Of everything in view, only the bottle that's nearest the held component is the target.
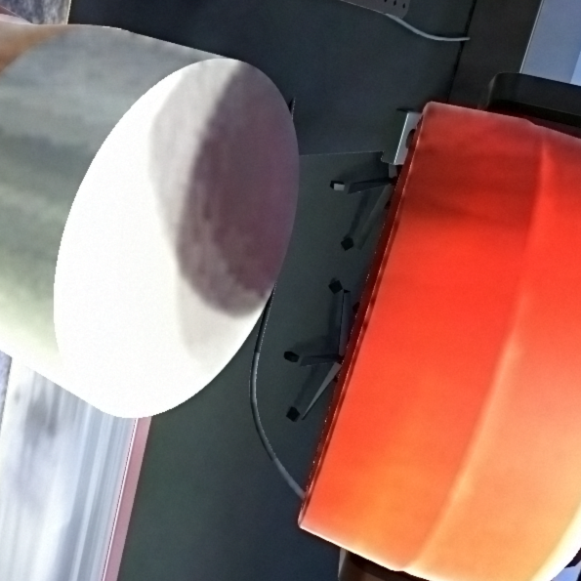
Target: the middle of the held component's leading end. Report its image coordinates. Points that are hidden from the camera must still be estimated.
[360, 308]
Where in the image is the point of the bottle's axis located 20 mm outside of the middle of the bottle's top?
[299, 286]
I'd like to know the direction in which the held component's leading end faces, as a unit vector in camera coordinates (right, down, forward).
[-0.92, -0.28, 0.26]
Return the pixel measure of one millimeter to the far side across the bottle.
3.1
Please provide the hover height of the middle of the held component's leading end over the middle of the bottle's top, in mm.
25.6
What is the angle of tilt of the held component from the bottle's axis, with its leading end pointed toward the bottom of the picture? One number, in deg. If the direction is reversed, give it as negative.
6
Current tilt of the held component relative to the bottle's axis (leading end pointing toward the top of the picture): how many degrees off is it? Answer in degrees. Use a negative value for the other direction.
-6
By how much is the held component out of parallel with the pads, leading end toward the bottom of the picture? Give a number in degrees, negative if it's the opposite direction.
1
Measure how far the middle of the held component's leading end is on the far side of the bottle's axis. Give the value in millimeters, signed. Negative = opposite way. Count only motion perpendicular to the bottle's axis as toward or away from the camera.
14.2
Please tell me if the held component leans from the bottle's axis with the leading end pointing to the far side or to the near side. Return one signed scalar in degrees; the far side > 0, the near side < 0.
-20
